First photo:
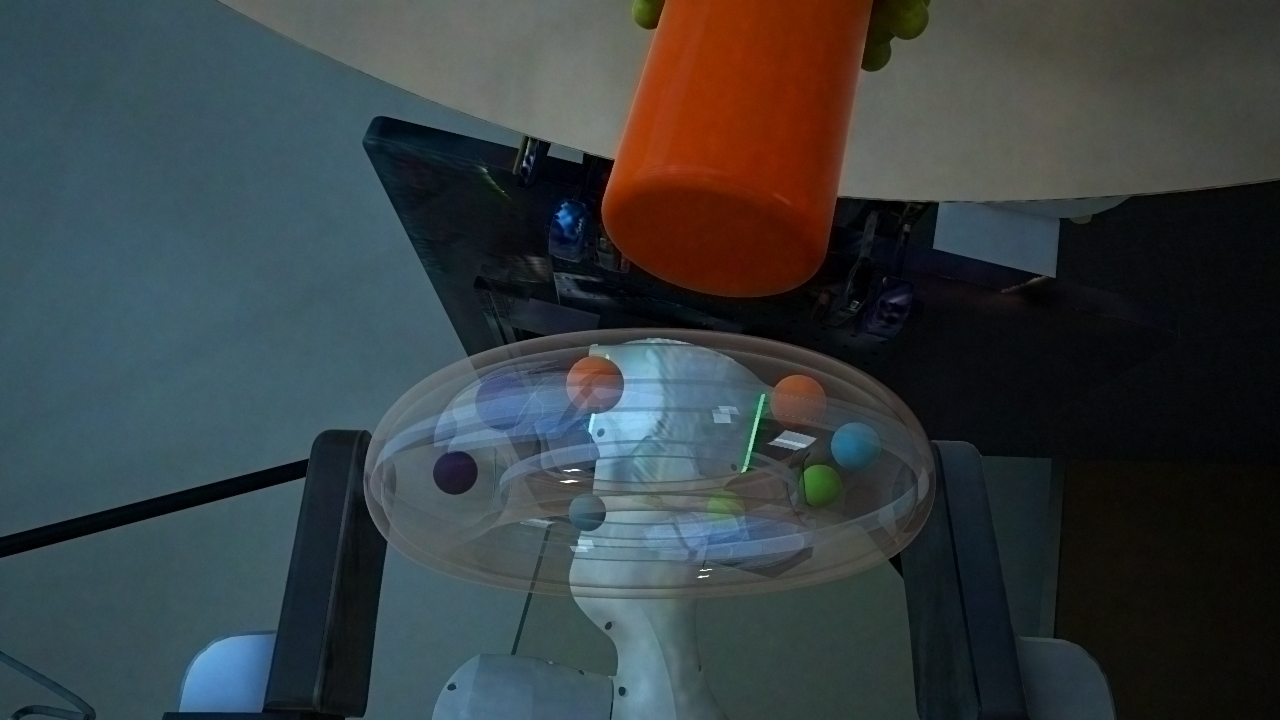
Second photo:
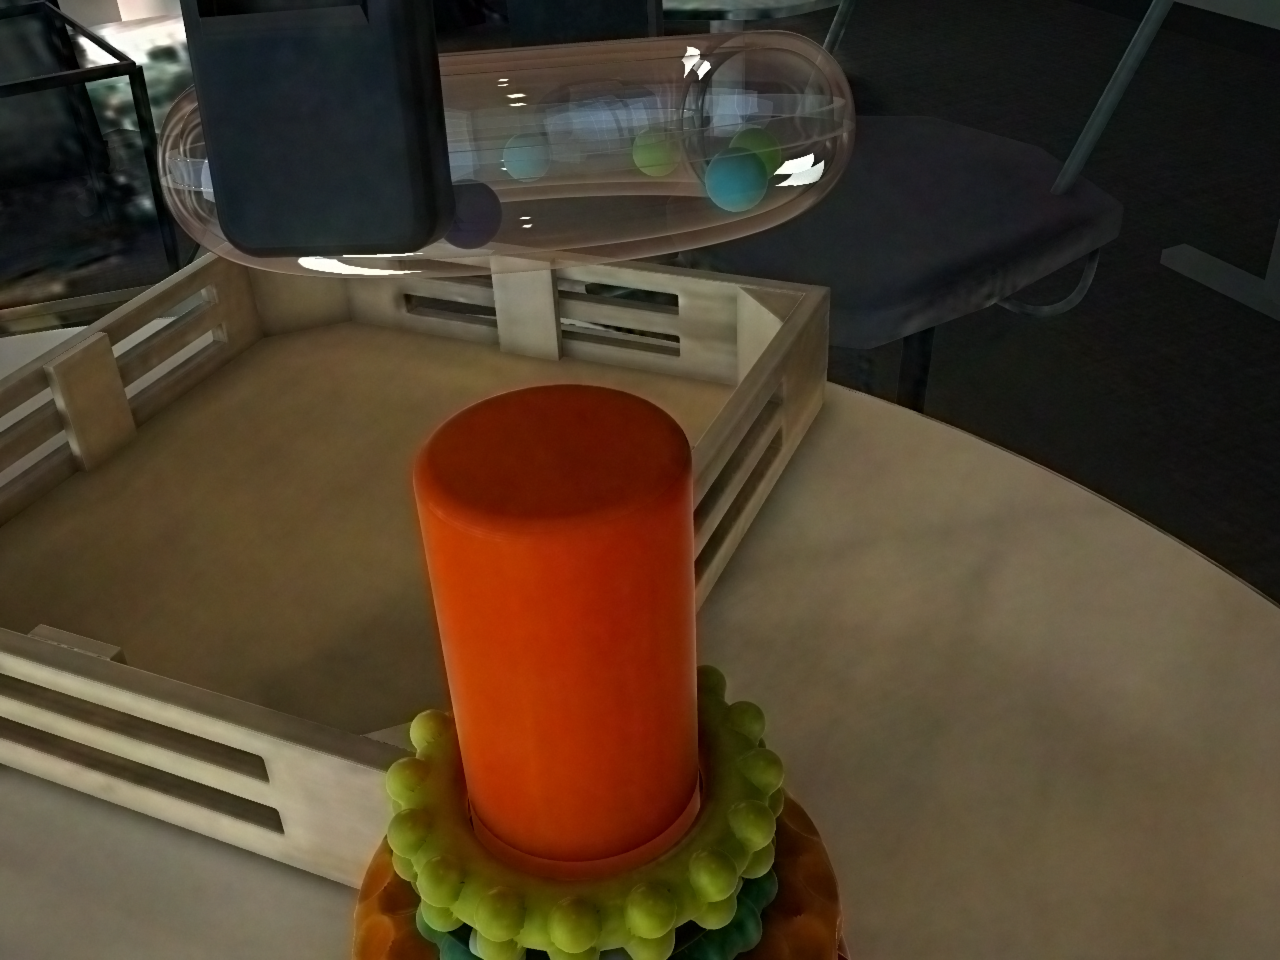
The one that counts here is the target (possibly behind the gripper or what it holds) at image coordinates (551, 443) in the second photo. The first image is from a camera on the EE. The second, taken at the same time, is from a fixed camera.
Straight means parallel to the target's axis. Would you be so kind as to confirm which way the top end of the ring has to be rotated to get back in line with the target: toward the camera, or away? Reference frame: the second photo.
Toward
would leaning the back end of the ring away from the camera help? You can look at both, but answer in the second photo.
no
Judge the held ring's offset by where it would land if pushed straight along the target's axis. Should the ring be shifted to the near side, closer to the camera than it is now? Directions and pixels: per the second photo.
No
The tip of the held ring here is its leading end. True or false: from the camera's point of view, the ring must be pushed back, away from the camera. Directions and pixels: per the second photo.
True
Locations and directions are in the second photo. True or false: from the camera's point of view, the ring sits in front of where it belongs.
True
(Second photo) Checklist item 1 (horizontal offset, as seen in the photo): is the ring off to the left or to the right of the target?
Left
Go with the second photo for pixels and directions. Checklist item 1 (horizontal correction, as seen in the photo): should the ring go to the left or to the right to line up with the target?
Right
